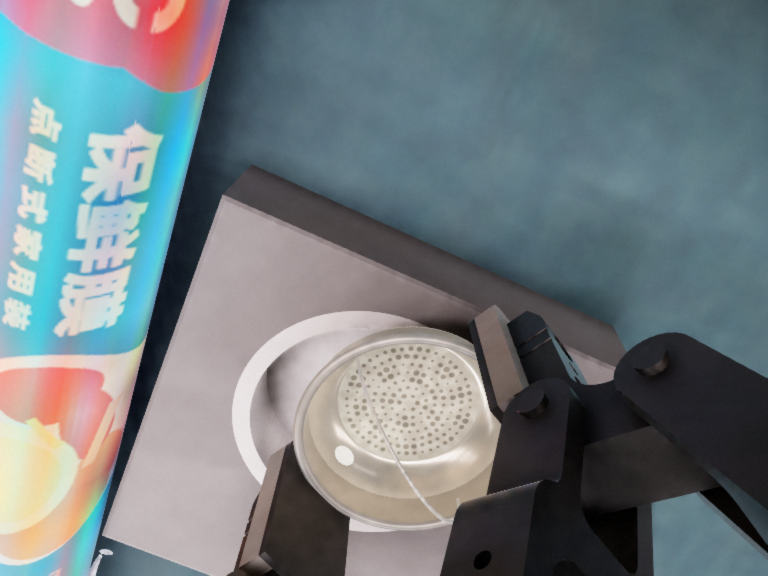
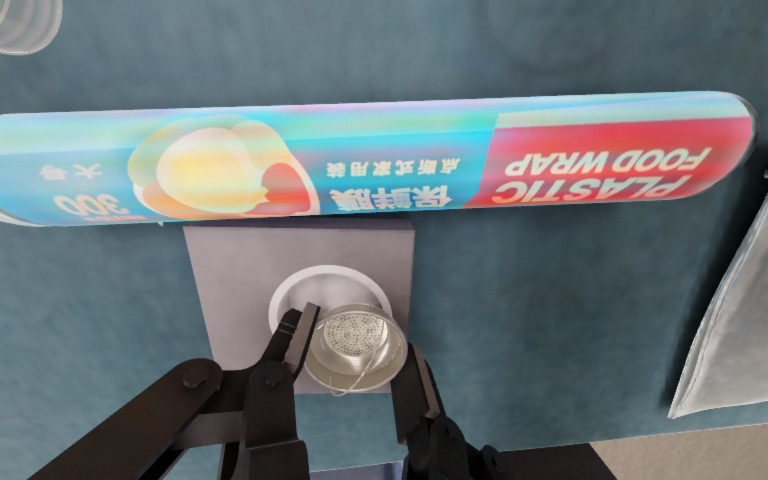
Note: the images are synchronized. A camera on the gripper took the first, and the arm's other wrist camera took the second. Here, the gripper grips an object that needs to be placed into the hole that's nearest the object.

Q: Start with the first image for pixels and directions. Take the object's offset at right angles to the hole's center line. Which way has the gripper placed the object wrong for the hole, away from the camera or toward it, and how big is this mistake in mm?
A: Toward the camera, 11 mm.
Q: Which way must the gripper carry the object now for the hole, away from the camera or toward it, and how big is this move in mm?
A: Away from the camera, 11 mm.
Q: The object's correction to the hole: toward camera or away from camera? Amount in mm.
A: Away from camera, 11 mm.
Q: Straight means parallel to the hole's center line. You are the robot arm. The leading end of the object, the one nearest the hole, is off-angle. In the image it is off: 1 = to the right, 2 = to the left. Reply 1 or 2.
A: 2
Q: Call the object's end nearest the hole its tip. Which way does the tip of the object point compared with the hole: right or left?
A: Left
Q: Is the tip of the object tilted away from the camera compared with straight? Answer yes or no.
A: yes
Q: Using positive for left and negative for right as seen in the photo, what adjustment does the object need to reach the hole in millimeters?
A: +10 mm
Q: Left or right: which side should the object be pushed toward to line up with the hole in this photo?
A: left
